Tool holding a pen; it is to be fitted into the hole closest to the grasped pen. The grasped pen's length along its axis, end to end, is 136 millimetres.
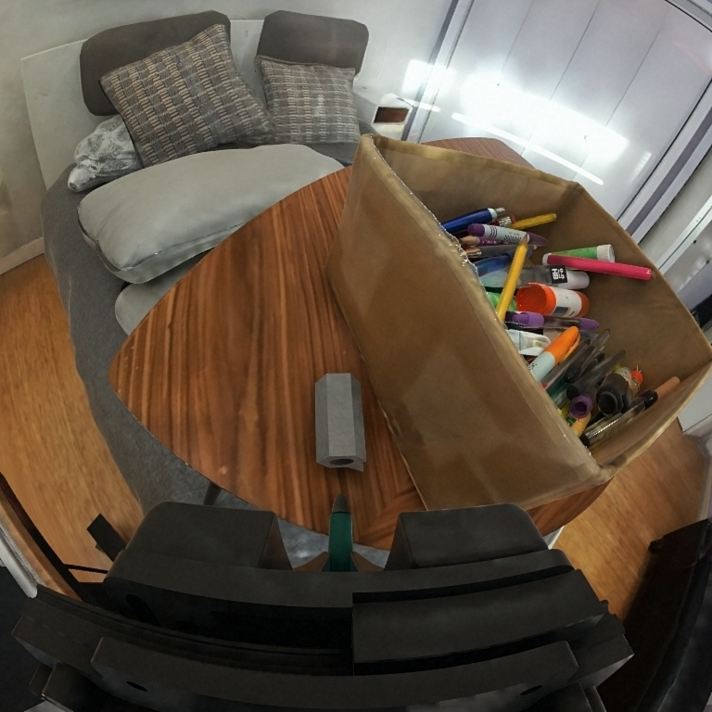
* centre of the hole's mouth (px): (341, 462)
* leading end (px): (341, 494)
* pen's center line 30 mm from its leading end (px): (340, 556)
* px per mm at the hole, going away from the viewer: 0.6
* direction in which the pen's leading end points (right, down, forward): [-0.01, -0.74, 0.68]
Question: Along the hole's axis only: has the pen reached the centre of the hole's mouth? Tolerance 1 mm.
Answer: no
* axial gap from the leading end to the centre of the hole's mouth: 15.4 mm
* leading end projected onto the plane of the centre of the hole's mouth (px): (339, 463)
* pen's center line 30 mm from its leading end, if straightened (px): (344, 557)
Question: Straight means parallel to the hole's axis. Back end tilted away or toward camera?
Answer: toward
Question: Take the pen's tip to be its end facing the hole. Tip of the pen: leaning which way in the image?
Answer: Right
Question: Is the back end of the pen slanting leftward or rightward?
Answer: It slants leftward.
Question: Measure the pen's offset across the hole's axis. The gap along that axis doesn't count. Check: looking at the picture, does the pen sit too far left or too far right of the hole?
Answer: Too far left
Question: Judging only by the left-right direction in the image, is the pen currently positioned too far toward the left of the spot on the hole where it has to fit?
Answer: Yes
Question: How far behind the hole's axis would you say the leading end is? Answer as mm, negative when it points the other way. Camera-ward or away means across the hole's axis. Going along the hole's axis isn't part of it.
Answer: 1.9
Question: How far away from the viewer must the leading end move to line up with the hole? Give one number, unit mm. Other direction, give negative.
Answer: -1.9
